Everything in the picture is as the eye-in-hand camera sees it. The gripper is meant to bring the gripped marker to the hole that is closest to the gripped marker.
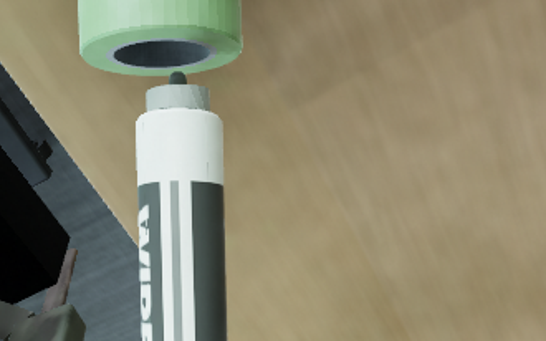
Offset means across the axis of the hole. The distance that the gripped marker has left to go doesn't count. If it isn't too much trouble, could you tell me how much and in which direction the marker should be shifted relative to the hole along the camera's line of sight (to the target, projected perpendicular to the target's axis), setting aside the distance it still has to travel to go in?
4 mm away from the camera

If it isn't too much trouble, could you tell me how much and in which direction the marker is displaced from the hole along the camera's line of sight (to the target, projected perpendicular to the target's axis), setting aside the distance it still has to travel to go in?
4 mm toward the camera

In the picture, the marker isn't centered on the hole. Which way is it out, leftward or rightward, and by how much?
Rightward, 3 mm
